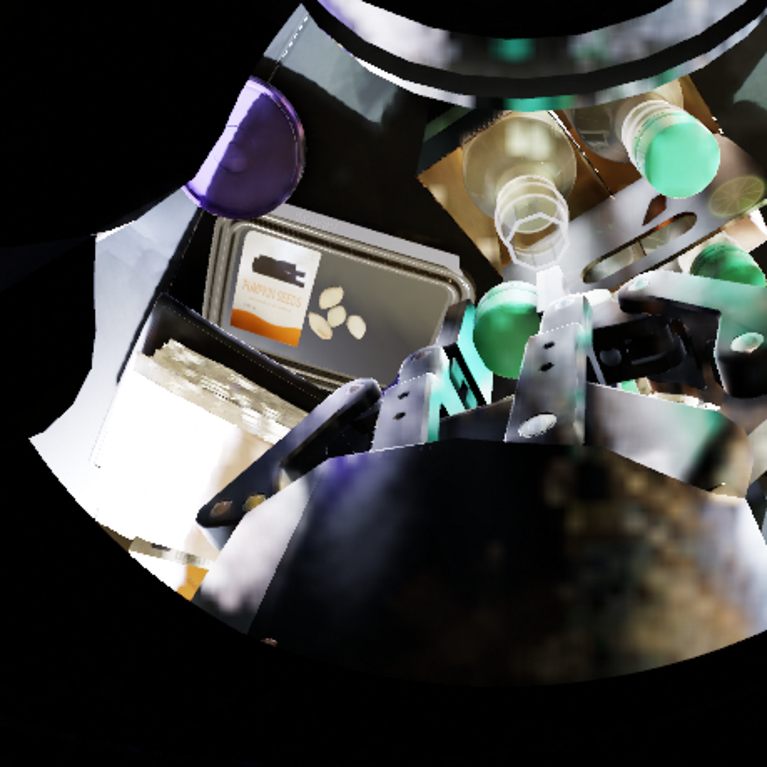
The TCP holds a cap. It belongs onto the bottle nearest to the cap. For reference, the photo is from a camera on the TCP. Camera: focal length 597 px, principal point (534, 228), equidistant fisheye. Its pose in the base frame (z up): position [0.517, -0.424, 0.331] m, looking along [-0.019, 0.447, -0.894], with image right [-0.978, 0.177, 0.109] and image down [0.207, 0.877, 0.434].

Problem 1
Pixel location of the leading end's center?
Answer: (515, 318)
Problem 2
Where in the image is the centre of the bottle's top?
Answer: (538, 242)
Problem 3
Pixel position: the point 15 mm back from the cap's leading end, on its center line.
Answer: (515, 338)
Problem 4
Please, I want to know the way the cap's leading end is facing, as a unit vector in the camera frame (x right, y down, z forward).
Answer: [-0.03, -0.27, 0.96]
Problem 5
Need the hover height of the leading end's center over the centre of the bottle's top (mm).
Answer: 12 mm
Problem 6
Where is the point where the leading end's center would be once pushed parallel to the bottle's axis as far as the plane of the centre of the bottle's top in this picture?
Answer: (512, 297)
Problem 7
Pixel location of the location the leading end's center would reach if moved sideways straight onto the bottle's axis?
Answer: (542, 260)
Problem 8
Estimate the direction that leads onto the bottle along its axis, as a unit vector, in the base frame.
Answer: [0.00, 0.00, -1.00]
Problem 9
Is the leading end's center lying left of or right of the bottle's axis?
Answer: left
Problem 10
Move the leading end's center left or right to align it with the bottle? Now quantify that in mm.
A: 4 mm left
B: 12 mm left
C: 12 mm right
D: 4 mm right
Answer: C
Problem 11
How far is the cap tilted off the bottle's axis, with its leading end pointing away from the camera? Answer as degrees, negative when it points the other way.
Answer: 11
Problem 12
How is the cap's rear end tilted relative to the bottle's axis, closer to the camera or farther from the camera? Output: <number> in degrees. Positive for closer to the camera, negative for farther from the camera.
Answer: 11
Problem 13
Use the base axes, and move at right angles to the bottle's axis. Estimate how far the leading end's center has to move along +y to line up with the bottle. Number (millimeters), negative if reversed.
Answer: -18
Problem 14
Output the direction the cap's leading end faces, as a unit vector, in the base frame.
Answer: [-0.05, 0.19, -0.98]
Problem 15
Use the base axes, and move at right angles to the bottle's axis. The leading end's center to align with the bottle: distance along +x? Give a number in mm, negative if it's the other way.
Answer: -12
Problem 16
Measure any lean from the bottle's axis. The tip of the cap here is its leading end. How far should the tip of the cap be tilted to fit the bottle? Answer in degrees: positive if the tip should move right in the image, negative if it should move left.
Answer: -3°
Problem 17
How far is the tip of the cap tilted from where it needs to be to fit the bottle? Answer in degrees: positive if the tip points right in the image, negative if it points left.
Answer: +3°
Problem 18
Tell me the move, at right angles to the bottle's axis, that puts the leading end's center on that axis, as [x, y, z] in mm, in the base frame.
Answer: [-11.9, -18.4, 0.0]
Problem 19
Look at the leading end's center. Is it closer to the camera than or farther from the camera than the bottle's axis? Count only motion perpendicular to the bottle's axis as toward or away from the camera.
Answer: farther
